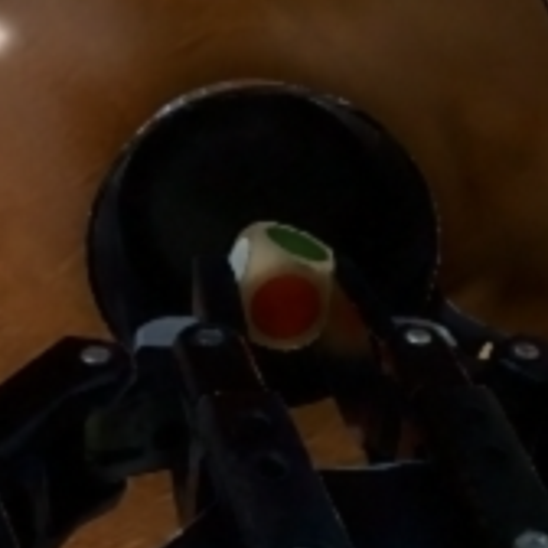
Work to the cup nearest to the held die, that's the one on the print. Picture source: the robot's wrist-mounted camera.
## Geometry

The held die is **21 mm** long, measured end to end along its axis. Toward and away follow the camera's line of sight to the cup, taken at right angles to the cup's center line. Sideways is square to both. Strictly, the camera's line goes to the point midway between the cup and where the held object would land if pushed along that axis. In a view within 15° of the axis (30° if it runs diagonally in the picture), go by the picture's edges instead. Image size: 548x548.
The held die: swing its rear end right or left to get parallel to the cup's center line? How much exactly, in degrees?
right, 1°

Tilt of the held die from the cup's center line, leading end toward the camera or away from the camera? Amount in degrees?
toward, 1°

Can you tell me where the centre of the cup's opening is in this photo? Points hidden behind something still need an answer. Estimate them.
(268, 260)

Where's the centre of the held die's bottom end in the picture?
(270, 264)

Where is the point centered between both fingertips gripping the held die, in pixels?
(270, 295)

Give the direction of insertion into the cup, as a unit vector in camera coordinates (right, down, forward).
[0.00, -0.32, 0.95]

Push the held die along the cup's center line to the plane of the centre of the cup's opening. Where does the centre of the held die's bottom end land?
(269, 261)
